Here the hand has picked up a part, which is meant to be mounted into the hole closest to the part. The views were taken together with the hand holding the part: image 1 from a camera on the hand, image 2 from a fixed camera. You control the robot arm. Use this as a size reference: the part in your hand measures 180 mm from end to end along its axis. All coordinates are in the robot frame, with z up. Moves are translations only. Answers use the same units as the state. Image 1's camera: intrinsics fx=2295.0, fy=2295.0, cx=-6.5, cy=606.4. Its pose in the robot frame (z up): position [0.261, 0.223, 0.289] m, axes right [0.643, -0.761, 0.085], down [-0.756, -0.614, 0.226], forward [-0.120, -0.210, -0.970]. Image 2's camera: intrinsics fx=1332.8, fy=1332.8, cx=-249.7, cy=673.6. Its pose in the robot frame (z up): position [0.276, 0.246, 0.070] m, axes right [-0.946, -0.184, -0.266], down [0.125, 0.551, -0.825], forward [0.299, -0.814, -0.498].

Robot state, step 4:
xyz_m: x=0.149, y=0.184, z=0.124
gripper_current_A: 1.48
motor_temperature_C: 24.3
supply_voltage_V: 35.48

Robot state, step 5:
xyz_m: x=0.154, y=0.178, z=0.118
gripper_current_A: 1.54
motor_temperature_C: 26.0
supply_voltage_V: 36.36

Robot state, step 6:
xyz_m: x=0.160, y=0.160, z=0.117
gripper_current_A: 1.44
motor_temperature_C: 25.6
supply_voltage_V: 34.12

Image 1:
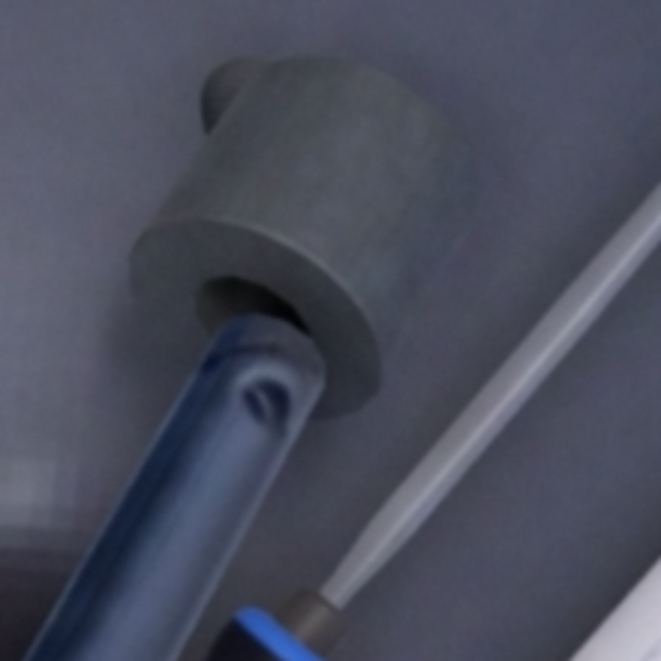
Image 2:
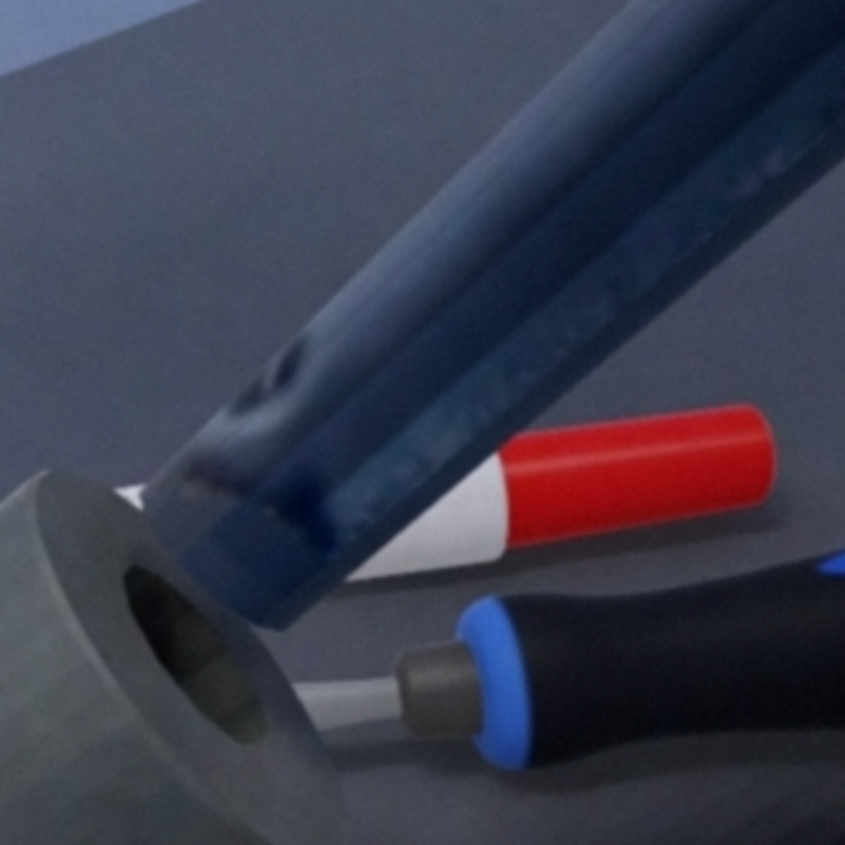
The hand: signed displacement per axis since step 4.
x=0.011, y=-0.024, z=-0.007
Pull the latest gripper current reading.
1.44 A
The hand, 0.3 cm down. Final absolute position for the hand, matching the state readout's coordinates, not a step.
x=0.160, y=0.160, z=0.114
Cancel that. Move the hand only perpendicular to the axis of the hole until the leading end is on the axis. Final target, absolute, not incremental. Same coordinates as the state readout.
x=0.158, y=0.163, z=0.114
